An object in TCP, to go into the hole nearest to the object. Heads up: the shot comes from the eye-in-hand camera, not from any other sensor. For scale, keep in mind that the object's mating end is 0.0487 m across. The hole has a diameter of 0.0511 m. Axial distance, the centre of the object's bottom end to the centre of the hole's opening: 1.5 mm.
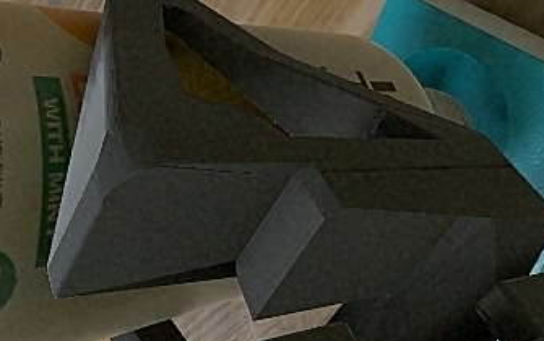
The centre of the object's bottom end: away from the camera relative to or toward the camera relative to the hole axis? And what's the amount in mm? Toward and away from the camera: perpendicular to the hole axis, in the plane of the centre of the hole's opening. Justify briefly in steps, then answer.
Leading end at [433, 136], hole at [439, 118]
Gap along the axis ≈ 1.5 mm
Pushed straight in, it lands at [435, 136]
Its miss has a component of 5.8 px away from the camera
Scale that way ≈ 2.49 px/mm
Offset = 5.8 / 2.49 = 2.3 mm
=> Away, 2.3 mm
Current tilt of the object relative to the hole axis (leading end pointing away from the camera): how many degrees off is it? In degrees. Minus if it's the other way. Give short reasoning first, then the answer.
Leading end at [433, 136]
50 mm back along its center line: [341, 144]
If it were straight, that would be at [348, 147]
The difference has a component of 6.7 px away from the camera
At about 2.63 px/mm, that's 6.7 / 2.63 = 2.5 mm
Its rear end leans asin(2.5 / 50) = 3° that way, so its leading end points toward the camera
=> -3
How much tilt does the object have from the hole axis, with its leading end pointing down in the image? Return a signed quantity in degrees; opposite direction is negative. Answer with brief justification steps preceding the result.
Leading end at [433, 136]
50 mm back along its center line: [341, 144]
If it were straight, that would be at [348, 147]
The difference has a component of 3.6 px up in the image
At about 3.41 px/mm, that's 3.6 / 3.41 = 1.1 mm
Its rear end leans asin(1.1 / 50) = 1° that way, so its leading end points down in the image
=> 1
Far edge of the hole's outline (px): [380, 125]
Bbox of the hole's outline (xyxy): [379, 47, 508, 191]
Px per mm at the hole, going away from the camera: 2.5
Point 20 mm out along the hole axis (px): [409, 121]
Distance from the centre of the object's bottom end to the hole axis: 6.4 mm
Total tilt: 3°
